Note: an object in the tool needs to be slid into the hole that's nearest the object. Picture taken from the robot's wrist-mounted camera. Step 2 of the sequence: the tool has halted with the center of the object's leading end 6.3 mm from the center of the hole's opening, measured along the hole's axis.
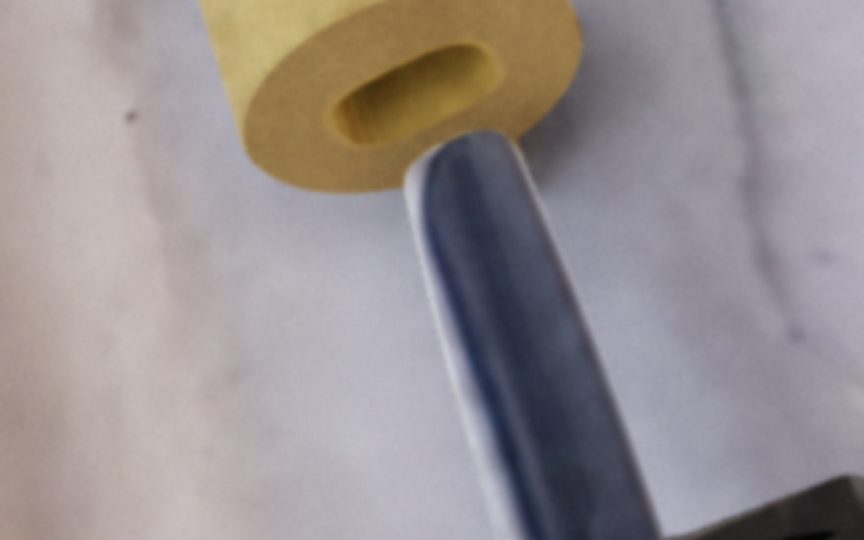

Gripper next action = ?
Tilt the object's tail end 11° further from the camera, pivoting on its leading end. Move the object 2.0 mm to the left and 2.3 mm nearer to the camera. Then guide it straight in.

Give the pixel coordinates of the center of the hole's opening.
(415, 96)

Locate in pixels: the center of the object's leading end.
(455, 149)

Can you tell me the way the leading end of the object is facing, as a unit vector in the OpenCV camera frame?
[-0.25, -0.76, 0.59]

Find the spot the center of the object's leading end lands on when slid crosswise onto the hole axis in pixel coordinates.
(433, 145)

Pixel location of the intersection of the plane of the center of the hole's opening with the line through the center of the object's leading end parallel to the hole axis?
(437, 100)
